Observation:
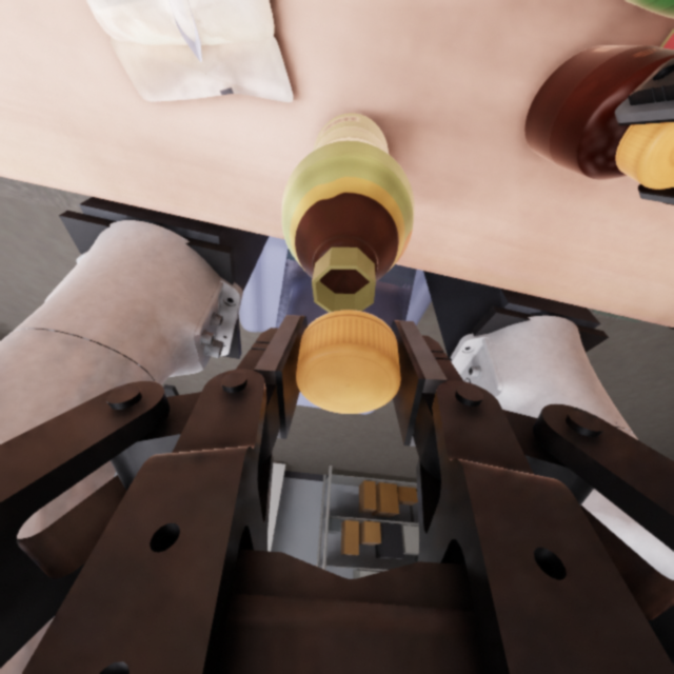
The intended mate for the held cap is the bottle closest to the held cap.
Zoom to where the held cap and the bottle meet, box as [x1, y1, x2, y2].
[240, 200, 460, 420]
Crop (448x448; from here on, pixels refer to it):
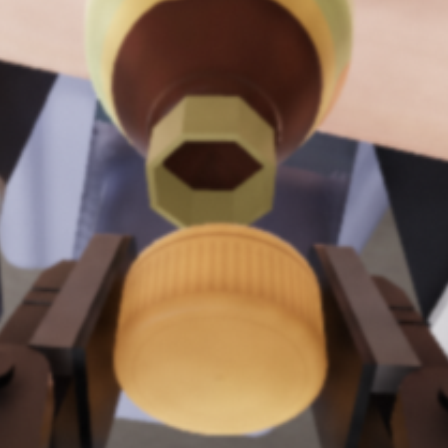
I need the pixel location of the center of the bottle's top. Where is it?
(210, 188)
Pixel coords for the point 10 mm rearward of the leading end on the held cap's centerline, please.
(219, 345)
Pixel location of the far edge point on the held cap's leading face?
(216, 363)
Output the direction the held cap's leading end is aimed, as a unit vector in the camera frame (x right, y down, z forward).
[0.05, -0.65, 0.76]
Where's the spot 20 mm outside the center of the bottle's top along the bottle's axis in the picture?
(205, 262)
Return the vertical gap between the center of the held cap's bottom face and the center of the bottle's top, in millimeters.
26.5
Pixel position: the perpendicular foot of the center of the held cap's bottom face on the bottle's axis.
(204, 291)
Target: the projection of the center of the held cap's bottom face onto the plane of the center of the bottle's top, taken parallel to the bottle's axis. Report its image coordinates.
(224, 196)
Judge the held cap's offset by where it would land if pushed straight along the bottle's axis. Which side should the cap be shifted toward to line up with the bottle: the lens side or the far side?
the lens side
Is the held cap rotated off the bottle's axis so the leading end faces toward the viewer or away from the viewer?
away
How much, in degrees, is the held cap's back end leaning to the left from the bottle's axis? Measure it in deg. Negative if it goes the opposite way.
0
